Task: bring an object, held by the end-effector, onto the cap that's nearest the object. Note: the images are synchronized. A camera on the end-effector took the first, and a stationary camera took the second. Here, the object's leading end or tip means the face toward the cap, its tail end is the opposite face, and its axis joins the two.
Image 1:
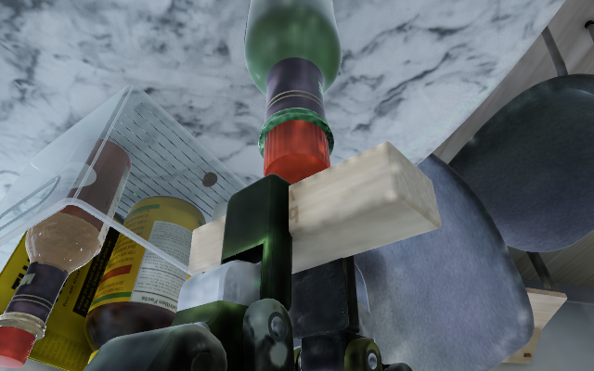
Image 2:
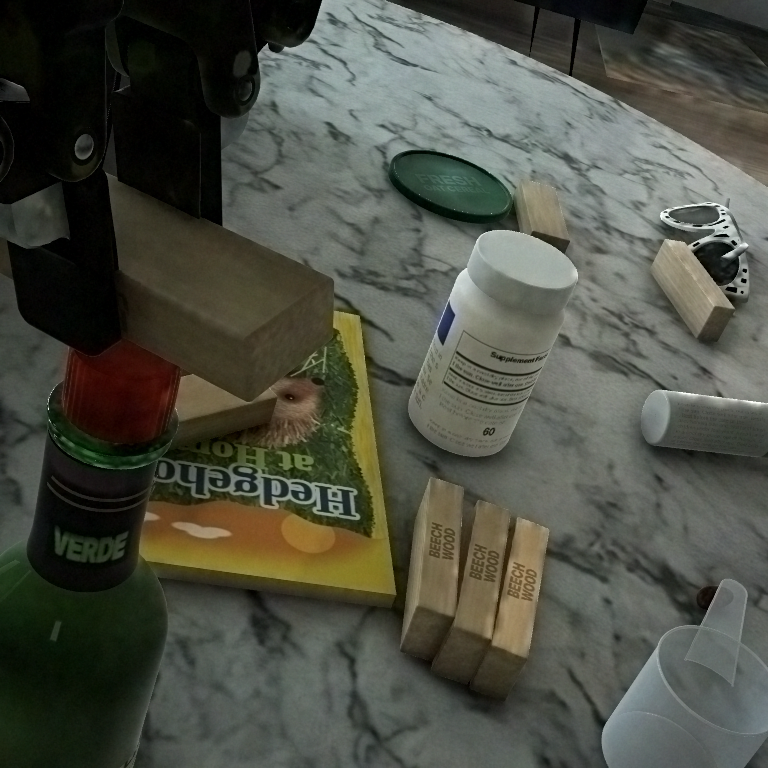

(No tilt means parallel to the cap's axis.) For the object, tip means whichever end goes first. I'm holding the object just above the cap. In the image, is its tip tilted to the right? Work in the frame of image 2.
Yes

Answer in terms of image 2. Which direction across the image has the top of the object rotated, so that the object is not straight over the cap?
Left

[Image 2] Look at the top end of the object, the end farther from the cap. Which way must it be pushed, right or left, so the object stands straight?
Right

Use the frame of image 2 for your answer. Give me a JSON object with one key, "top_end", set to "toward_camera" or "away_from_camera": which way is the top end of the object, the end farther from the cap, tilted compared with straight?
{"top_end": "toward_camera"}

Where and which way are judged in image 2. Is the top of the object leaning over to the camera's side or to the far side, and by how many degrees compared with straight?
To the camera's side, 3 degrees.

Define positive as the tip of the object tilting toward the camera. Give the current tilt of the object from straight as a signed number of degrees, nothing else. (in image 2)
-3
